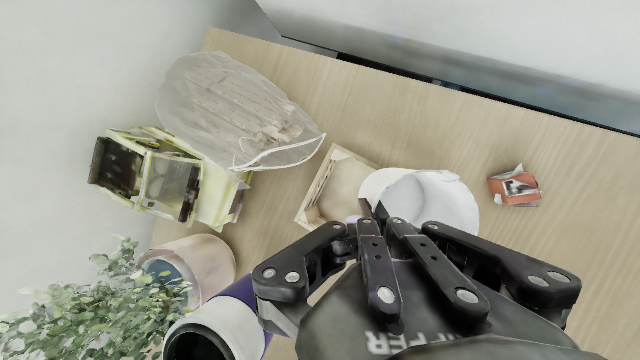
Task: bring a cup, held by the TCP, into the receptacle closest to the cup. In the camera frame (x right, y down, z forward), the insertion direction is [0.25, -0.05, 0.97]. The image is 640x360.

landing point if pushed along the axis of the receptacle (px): (387, 196)
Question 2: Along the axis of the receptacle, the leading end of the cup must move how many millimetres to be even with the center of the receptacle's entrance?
Can't tell exactly when looking along the axis: about 4 to 29 mm. A side view would settle it.
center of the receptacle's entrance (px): (370, 215)
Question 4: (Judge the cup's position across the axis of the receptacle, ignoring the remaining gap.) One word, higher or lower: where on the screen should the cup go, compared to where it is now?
lower
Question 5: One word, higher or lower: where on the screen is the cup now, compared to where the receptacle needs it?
higher
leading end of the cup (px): (388, 197)
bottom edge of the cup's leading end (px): (387, 226)
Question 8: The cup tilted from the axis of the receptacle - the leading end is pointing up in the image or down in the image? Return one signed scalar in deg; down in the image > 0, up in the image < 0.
-4
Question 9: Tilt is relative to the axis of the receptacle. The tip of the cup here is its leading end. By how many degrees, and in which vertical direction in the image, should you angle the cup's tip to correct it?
4° down
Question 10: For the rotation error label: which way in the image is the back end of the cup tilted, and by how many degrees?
Right, 13°
